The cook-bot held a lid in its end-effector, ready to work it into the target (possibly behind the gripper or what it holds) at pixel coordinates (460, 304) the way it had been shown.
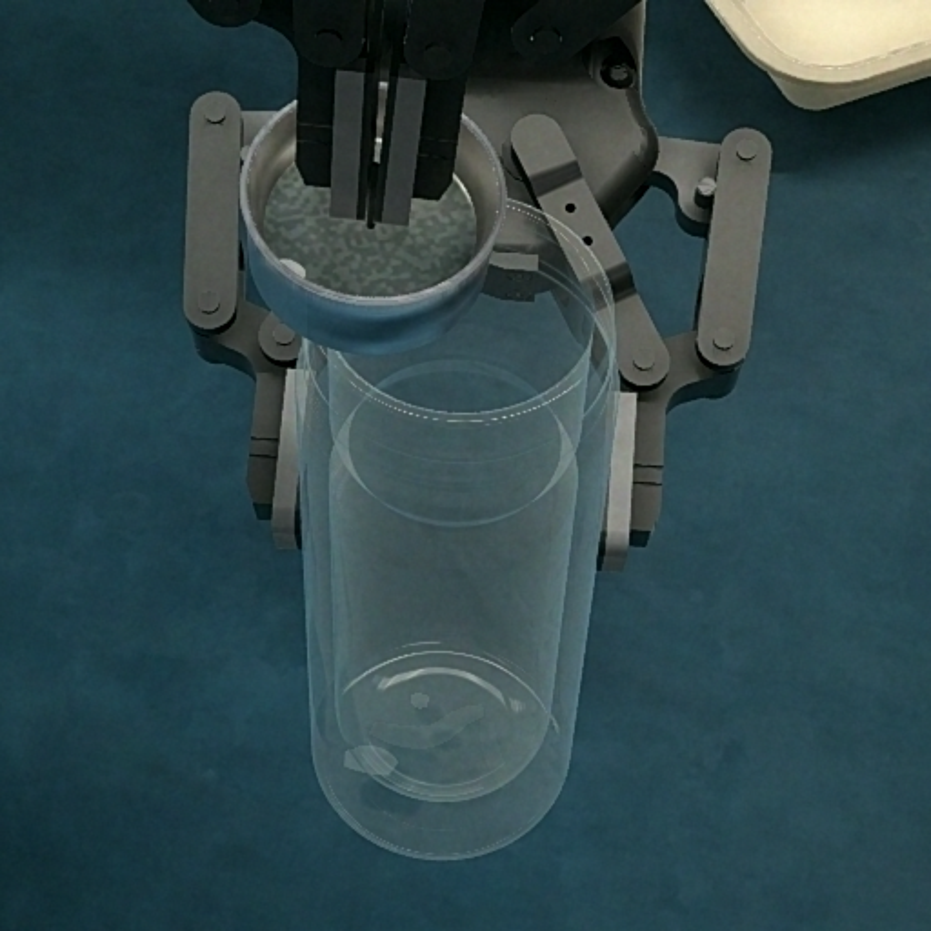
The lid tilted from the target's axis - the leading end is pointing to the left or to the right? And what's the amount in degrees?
2.9 deg left
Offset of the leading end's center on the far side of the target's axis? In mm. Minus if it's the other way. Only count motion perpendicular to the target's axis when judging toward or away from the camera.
5.7
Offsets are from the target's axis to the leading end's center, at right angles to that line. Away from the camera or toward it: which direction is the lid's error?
Away from the camera.
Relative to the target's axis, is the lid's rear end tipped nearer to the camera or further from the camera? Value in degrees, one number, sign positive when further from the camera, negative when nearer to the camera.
-9.0
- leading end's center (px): (368, 251)
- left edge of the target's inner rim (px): (324, 301)
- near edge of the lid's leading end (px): (364, 355)
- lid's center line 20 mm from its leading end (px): (373, 194)
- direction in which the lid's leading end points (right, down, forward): [-0.08, 0.46, 0.88]
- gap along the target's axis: 8.7 mm
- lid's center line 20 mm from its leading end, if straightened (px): (368, 181)
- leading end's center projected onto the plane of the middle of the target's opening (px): (368, 280)
